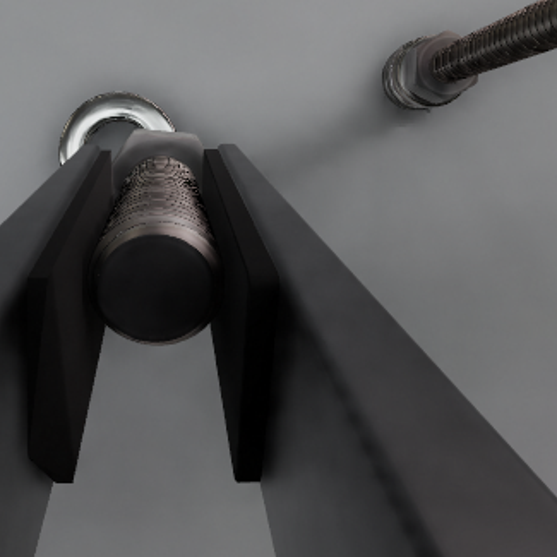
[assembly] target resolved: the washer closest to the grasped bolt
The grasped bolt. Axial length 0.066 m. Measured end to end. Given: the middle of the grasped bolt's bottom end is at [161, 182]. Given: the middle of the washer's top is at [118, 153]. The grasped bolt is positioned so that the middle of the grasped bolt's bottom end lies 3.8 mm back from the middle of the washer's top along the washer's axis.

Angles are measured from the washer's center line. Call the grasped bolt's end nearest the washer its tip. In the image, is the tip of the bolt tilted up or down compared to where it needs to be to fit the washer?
up
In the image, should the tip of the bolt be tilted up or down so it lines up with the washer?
down
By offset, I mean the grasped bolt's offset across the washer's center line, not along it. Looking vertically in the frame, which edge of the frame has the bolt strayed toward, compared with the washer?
The bottom edge
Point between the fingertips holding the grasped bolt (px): [159, 210]
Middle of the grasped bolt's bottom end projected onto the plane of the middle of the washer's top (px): [162, 182]
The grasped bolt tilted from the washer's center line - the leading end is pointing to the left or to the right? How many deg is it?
4 deg left
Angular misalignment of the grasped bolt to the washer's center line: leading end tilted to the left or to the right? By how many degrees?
4 deg left
